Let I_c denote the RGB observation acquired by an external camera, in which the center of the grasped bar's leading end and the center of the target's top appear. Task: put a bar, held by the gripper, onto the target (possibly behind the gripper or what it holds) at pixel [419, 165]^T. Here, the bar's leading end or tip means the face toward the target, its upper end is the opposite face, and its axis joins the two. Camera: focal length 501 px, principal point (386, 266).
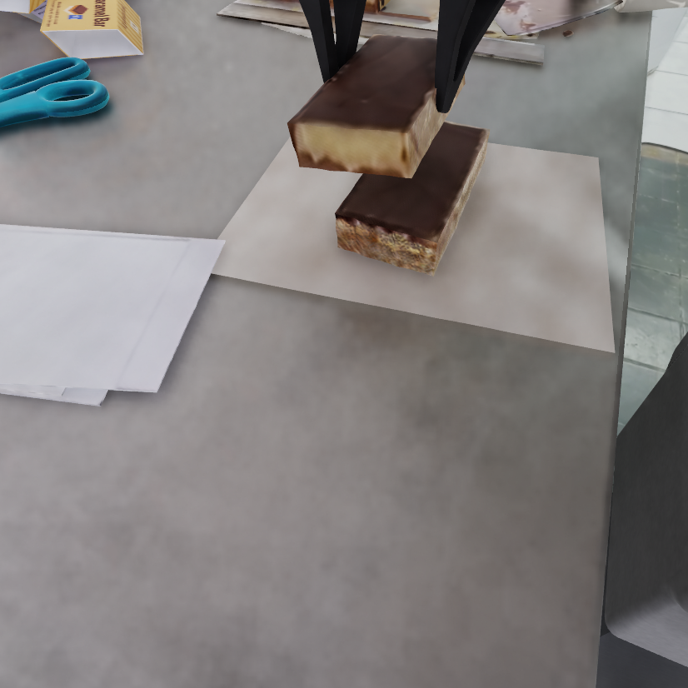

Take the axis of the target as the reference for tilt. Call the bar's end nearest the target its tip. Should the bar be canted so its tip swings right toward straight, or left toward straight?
Left
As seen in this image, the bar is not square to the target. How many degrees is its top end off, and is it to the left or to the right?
7 degrees, to the left
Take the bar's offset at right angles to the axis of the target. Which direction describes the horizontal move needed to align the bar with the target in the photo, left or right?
Right
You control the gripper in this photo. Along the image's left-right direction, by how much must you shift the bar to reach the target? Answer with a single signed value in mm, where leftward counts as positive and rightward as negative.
-16.7 mm
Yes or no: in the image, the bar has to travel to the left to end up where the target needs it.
No
